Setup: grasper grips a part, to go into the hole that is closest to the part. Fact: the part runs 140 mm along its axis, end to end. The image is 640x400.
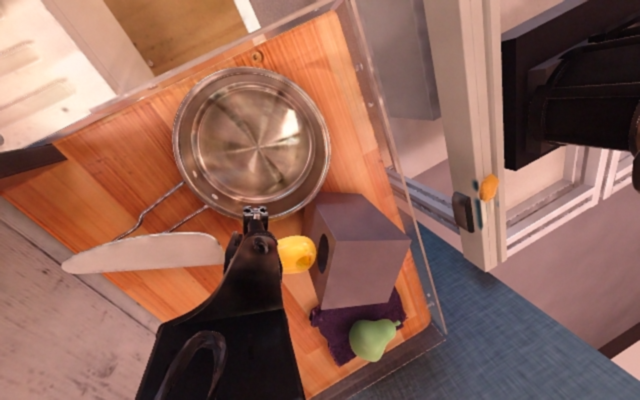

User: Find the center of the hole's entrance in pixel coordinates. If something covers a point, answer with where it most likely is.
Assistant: [322, 253]

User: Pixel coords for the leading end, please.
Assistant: [315, 253]

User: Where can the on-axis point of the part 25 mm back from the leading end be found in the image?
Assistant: [279, 254]

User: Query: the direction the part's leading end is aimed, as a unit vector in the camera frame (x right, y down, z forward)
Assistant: [0.96, 0.05, 0.28]

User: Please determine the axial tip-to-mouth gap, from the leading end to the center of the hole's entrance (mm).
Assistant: 1.4

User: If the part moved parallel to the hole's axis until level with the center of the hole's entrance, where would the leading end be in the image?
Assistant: [317, 253]

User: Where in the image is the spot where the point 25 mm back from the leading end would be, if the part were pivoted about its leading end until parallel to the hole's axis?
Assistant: [279, 255]

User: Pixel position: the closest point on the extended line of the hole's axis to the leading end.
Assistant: [320, 253]

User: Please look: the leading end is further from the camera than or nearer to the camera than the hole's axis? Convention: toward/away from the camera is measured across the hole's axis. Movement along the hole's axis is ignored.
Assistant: further

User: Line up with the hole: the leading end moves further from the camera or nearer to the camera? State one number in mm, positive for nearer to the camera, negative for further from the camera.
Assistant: 11.3

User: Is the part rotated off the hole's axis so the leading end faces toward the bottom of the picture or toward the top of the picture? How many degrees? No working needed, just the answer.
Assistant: 1° down

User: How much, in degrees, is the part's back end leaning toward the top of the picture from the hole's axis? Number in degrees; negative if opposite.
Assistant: 1

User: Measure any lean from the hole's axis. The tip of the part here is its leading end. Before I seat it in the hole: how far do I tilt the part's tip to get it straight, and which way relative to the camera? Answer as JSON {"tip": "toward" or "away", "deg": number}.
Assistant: {"tip": "away", "deg": 2}

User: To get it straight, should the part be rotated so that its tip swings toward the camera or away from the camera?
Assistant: Away from the camera
